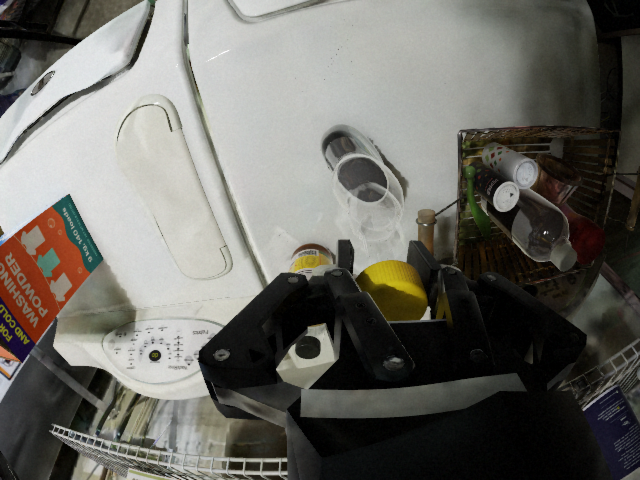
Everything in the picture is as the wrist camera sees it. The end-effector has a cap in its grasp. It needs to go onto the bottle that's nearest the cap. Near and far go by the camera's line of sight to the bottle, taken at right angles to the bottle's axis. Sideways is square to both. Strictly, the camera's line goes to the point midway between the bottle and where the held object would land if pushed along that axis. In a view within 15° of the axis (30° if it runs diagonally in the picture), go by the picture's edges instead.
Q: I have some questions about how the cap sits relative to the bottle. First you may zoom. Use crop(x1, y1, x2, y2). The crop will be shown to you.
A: crop(270, 170, 420, 320)
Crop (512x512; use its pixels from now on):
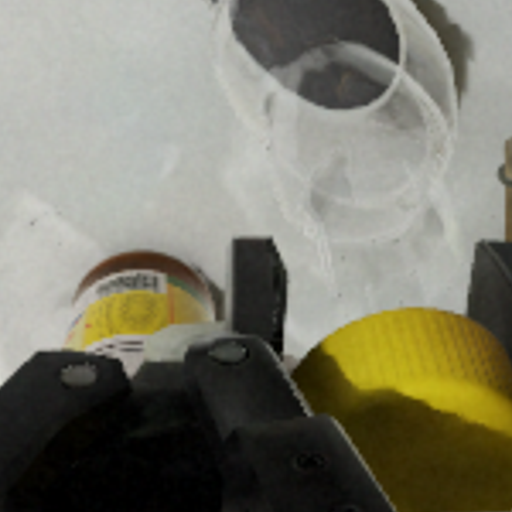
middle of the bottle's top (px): (395, 258)
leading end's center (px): (399, 403)
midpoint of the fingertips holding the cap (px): (371, 288)
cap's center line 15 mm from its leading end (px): (417, 475)
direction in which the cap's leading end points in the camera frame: [0.01, -0.51, 0.86]
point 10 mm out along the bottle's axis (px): (406, 287)
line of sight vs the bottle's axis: 34°
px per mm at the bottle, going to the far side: 4.4
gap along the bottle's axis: 47.1 mm
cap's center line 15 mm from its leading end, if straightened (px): (418, 475)
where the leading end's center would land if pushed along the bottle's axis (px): (351, 237)
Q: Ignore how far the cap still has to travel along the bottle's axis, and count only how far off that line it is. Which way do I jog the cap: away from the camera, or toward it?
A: away
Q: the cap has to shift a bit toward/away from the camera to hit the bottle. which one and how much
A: away, 7.5 mm
